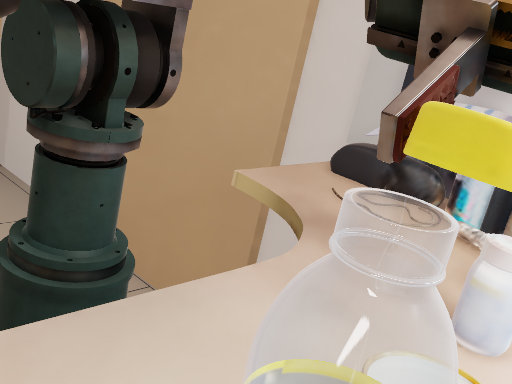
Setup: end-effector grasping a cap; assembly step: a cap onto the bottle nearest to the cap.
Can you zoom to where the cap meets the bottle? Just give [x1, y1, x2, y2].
[212, 60, 512, 360]
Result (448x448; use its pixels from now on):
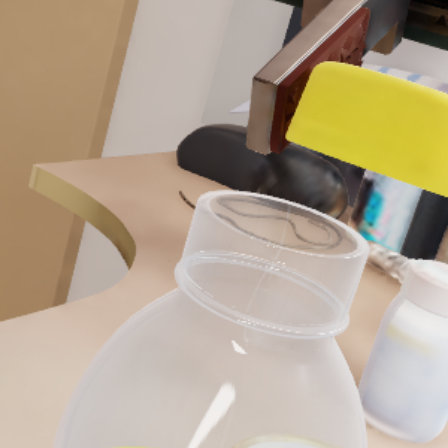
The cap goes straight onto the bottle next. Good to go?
Not yet. Swing the cap's rear end 3 degrees left and 11 degrees toward the camera, pivoting on its bottom. Shift the cap 16 mm left and 4 mm away from the camera. Then slide it straight on.
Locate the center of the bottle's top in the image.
(282, 222)
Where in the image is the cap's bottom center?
(382, 172)
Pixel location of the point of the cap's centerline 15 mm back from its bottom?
(410, 101)
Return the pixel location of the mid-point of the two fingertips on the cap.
(379, 158)
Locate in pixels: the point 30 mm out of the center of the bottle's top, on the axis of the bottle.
(325, 86)
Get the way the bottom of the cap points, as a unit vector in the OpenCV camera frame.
[-0.33, 0.93, 0.15]
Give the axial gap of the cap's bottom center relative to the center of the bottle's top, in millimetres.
17 mm
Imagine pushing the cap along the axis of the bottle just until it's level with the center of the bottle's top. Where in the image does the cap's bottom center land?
(355, 251)
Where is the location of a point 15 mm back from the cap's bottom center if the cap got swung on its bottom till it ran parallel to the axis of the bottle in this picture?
(406, 100)
